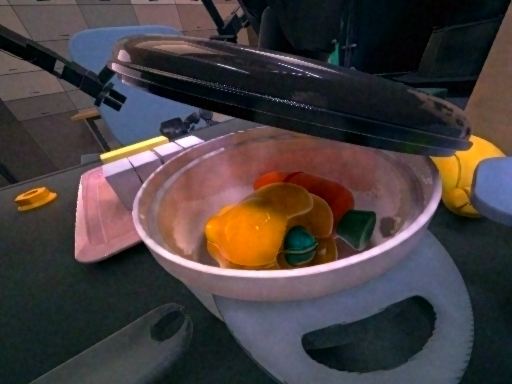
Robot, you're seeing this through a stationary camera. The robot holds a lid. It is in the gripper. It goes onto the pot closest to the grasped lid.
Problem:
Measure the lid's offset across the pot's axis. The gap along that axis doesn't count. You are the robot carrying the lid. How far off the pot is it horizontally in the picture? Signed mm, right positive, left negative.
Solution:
+7.6 mm
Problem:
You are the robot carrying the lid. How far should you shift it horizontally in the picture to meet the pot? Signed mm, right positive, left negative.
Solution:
-7.6 mm
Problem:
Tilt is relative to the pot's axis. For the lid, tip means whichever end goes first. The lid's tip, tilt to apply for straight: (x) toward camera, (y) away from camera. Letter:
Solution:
y
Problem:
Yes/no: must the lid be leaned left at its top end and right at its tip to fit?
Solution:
yes
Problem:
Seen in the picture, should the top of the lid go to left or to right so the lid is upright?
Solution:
left
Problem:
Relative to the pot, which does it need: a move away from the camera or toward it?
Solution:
toward
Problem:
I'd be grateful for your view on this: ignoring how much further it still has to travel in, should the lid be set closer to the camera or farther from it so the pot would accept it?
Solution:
closer
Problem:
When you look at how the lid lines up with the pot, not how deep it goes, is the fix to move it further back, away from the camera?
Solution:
No
